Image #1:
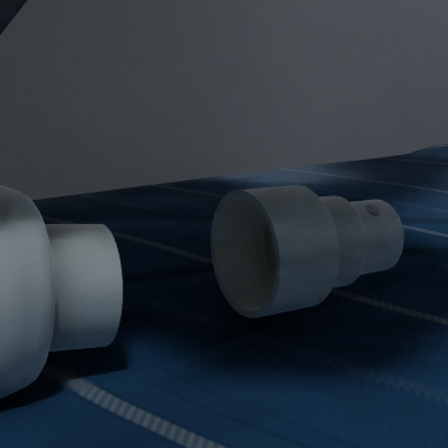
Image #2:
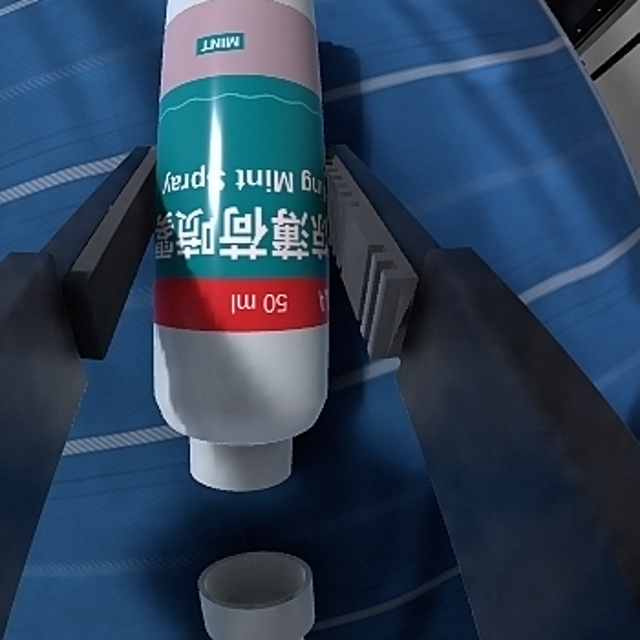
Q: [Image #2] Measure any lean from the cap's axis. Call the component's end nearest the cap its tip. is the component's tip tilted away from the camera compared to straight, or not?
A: yes
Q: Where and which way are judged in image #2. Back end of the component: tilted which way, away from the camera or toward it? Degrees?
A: Toward the camera, 5°
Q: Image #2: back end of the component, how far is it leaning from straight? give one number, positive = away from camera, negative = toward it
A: -5°
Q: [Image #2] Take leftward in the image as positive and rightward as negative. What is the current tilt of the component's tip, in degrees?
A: 6°
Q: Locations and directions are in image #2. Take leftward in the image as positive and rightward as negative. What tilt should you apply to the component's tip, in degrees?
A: -6°
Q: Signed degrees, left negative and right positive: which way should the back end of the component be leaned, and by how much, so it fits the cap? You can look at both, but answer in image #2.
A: -6°
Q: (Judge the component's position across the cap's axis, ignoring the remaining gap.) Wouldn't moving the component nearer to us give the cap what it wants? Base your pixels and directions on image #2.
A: Yes
